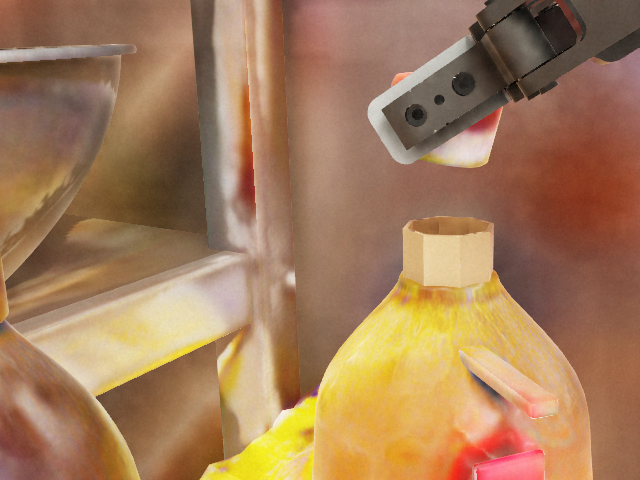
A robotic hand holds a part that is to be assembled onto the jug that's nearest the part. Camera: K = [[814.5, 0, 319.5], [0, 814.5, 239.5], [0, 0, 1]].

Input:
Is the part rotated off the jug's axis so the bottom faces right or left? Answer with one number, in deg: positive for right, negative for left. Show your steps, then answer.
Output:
Bottom at (432, 151)
10 mm back along its center line: (440, 121)
If it were straight, that would be at (432, 120)
The difference has a component of 7.9 px right
At about 3.15 px/mm, that's 7.9 / 3.15 = 2.5 mm
Its tail end leans asin(2.5 / 10) = 14° that way, so its bottom points left
Answer: -14
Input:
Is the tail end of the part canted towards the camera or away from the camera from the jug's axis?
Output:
towards
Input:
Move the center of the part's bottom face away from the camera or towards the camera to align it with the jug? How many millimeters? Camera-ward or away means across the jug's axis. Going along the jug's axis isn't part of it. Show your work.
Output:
Bottom at (432, 151), jug at (448, 225)
Gap along the axis ≈ 24.5 mm
Pushed straight on, it lands at (432, 224)
Its miss has a component of 1.0 px away from the camera
Scale that way ≈ 0.71 px/mm
Offset = 1.0 / 0.71 = 1.4 mm
Answer: 1.4 mm towards
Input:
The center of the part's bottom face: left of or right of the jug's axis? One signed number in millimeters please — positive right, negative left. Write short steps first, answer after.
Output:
Bottom at (432, 151), jug at (448, 225)
Gap along the axis ≈ 24.5 mm
Pushed straight on, it lands at (432, 224)
Its miss has a component of 15.6 px left
Scale that way ≈ 3.06 px/mm
Offset = 15.6 / 3.06 = 5.1 mm
Answer: -5.1
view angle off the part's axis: 78°
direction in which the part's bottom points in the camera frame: [-0.20, 0.92, 0.34]
